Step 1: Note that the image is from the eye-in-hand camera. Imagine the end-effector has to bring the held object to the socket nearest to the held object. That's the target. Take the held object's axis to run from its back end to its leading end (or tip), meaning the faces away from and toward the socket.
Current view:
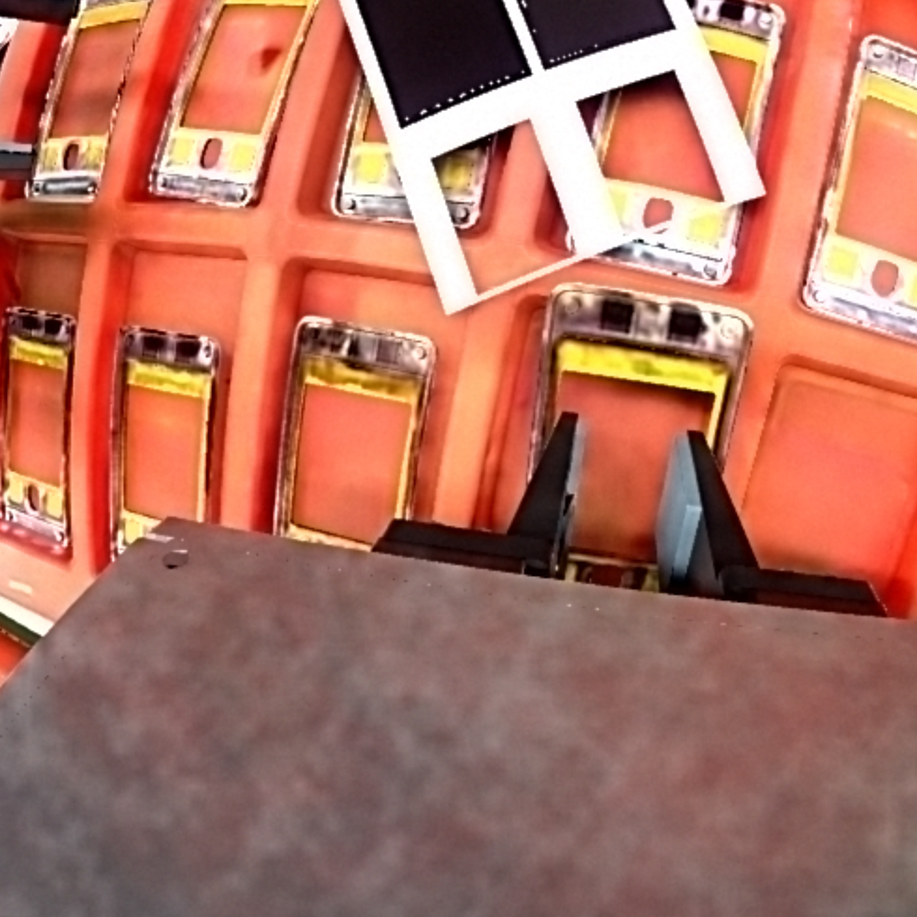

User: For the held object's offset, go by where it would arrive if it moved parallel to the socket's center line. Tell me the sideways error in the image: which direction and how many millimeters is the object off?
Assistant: Right, 12.5 mm
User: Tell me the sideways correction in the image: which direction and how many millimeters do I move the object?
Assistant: Left, 12.5 mm
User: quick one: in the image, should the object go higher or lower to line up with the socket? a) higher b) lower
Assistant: b
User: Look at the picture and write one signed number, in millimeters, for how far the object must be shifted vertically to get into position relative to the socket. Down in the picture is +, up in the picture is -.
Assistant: +19.4 mm
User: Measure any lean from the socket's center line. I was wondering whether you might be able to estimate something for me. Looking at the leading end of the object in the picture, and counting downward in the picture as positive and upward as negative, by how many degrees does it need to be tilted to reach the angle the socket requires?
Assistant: +10.8°
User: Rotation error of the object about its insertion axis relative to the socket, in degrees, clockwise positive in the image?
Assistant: -3.3
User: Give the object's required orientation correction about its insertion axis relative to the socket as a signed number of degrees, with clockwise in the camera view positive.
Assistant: 3.3°
